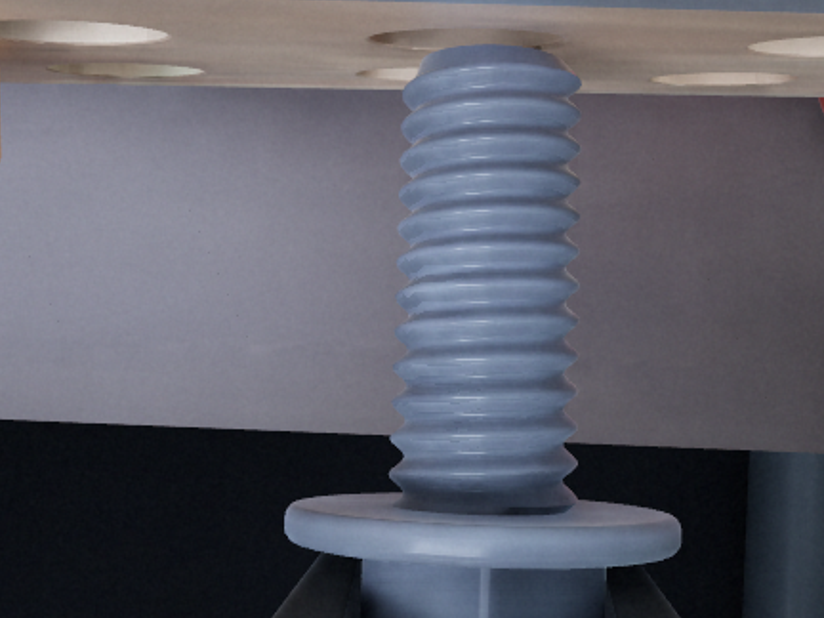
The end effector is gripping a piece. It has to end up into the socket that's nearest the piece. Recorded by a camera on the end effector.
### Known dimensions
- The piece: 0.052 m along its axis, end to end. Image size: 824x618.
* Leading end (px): (497, 64)
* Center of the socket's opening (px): (466, 39)
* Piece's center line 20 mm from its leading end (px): (492, 288)
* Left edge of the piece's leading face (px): (416, 62)
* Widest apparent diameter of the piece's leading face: 162 px
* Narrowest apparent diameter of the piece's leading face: 44 px
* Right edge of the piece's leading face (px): (579, 65)
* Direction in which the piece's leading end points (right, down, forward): [0.03, -0.99, 0.15]
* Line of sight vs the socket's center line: 83°
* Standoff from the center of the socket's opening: 2.2 mm
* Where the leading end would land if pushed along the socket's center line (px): (497, 39)
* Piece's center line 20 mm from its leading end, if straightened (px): (495, 289)
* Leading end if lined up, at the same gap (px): (465, 64)
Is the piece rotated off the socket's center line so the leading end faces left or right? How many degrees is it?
1° right
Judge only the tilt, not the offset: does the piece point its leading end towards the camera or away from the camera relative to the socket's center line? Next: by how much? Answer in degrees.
10° away
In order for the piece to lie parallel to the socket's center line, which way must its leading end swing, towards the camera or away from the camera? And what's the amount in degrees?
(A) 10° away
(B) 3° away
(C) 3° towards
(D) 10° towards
D
